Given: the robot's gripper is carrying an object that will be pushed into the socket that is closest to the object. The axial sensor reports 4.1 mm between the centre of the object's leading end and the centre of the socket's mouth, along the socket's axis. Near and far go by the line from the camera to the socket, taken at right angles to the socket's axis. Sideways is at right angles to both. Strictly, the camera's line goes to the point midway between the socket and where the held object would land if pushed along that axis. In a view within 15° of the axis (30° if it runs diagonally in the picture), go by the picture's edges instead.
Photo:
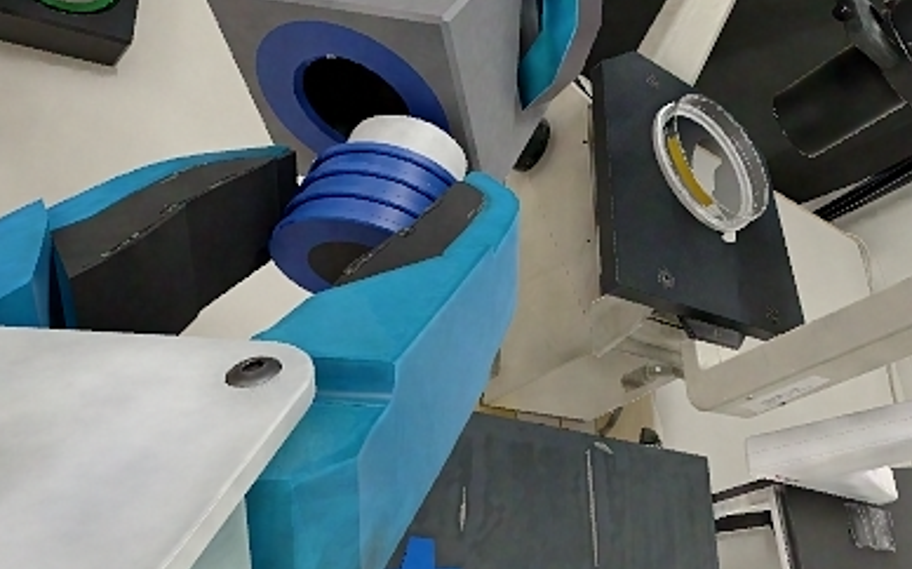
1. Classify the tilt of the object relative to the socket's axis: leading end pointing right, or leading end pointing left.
Left
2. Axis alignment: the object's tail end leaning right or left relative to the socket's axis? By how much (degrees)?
10° right
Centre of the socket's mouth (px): (353, 108)
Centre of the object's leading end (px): (410, 152)
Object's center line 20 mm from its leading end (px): (385, 208)
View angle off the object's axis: 53°
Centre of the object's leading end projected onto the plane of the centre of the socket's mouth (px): (417, 143)
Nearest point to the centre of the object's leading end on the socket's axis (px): (345, 117)
